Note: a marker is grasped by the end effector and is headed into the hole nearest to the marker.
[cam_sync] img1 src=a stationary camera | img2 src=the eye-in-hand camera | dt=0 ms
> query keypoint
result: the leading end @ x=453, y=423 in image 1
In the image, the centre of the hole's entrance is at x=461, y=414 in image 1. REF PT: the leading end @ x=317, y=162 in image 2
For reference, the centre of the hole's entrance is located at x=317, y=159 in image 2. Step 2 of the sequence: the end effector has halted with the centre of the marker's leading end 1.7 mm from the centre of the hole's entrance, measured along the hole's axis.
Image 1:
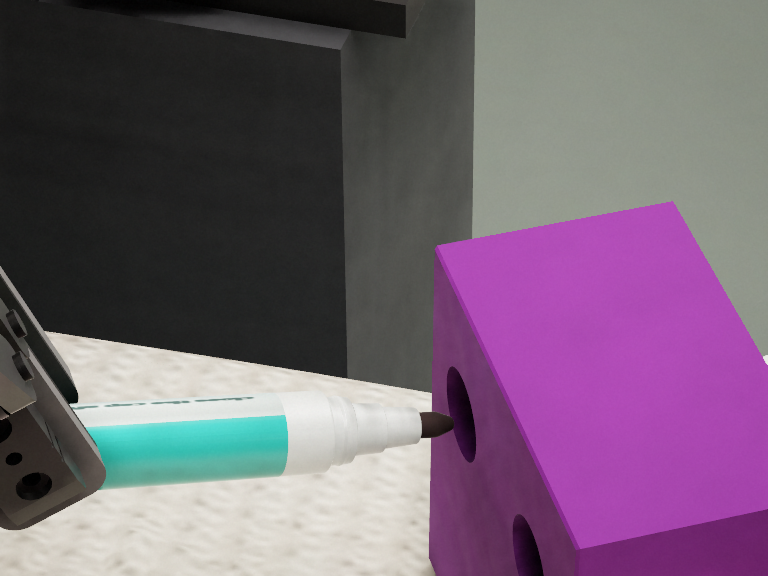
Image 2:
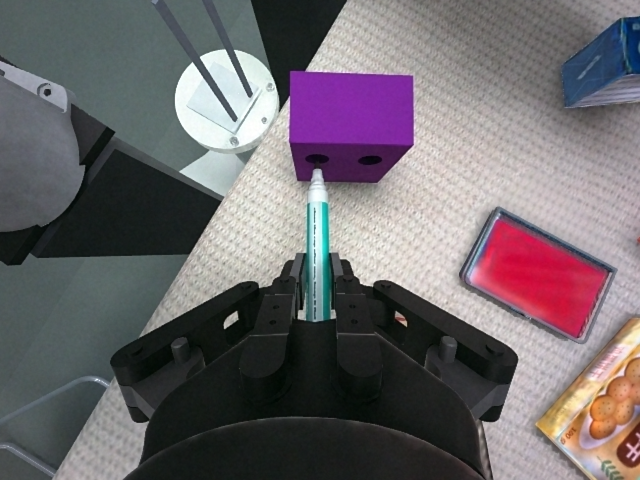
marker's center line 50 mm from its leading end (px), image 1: x=204, y=439
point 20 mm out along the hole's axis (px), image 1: x=361, y=434
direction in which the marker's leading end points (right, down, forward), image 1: [0.94, -0.04, 0.34]
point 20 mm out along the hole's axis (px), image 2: x=316, y=184
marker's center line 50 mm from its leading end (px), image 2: x=317, y=223
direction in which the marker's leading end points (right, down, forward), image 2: [-0.01, -0.97, 0.24]
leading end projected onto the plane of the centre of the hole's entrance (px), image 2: x=317, y=160
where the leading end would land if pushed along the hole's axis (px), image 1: x=461, y=421
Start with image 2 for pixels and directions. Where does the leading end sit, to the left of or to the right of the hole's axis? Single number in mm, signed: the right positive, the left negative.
0.1
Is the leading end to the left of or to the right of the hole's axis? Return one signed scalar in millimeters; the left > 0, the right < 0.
-0.1
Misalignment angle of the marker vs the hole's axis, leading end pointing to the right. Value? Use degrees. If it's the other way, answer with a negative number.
-1
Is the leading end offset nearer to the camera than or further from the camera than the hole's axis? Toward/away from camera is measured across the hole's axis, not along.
further
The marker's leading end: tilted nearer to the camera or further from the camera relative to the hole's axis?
further
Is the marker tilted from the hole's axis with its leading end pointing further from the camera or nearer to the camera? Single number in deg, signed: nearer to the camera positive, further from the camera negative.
-11
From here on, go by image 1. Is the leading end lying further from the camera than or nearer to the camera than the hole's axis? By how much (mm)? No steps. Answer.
further, 1.1 mm
